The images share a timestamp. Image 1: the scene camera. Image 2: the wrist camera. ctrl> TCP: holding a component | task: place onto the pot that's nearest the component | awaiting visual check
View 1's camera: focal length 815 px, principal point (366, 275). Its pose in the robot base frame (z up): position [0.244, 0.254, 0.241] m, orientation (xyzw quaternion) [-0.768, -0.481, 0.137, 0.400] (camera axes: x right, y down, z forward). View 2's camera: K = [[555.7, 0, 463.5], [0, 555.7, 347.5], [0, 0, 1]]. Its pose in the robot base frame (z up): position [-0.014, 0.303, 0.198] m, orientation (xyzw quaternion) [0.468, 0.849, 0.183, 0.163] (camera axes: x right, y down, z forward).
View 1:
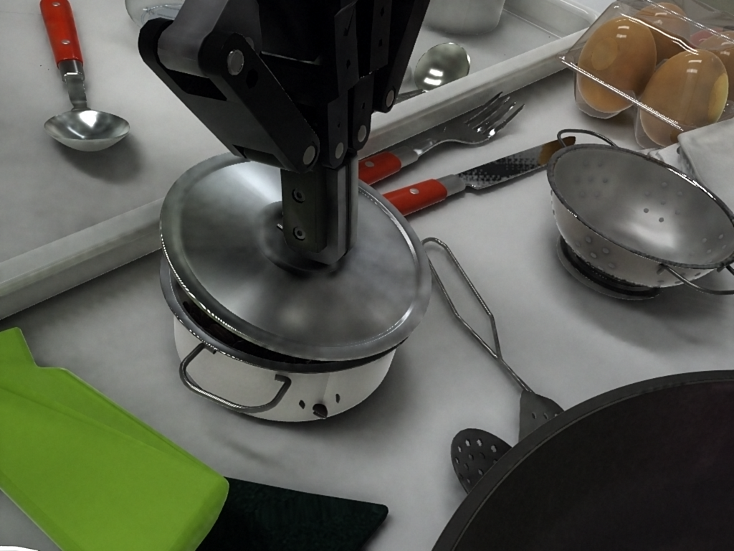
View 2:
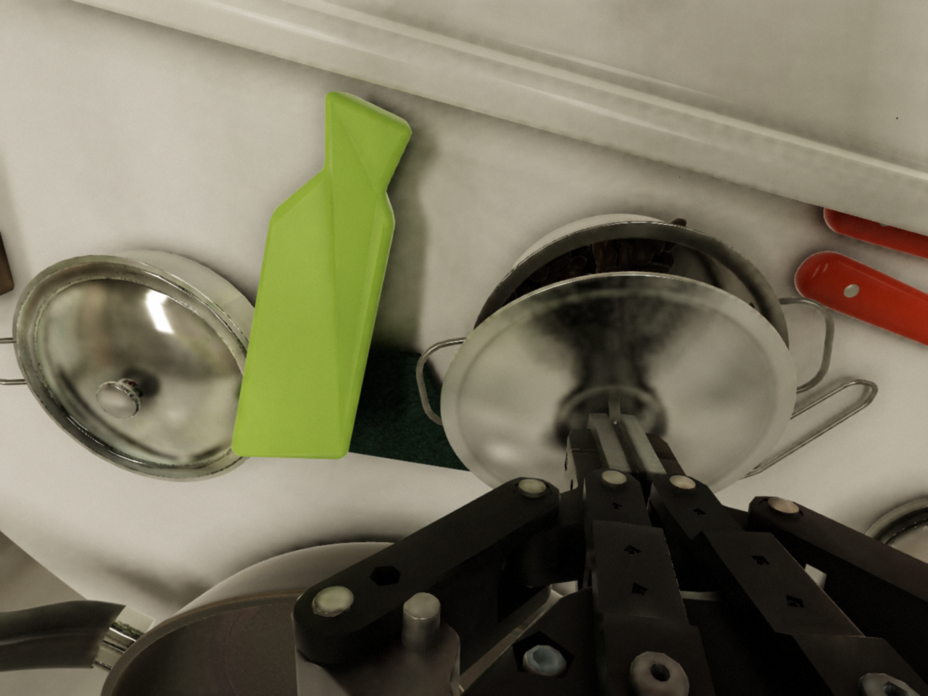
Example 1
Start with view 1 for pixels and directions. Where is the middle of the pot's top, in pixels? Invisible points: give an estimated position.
(295, 273)
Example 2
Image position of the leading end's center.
(300, 247)
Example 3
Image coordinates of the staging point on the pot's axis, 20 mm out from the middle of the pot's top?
(302, 231)
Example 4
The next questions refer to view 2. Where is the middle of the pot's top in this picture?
(621, 374)
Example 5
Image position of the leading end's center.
(608, 414)
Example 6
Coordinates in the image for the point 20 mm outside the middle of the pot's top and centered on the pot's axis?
(631, 409)
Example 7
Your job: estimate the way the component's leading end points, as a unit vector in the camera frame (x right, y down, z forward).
[0.09, -0.63, 0.77]
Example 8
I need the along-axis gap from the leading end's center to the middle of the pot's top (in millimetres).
18.3 mm
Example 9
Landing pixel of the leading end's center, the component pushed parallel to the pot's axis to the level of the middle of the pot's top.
(601, 382)
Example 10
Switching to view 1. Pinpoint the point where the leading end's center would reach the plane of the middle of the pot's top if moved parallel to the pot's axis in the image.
(295, 285)
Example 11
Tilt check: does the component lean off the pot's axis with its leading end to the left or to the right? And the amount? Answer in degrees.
Left, 11°
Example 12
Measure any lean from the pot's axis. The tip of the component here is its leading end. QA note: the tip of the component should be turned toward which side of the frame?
Right
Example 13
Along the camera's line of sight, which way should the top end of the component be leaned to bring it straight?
Away from the camera
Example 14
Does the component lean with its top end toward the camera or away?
toward
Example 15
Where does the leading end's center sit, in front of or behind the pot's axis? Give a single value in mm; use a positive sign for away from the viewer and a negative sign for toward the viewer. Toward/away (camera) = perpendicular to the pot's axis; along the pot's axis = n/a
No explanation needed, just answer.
-6.9
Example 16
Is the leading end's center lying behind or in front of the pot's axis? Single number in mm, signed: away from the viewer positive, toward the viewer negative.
-6.9
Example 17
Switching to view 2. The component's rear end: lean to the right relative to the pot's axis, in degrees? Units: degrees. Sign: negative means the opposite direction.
-3
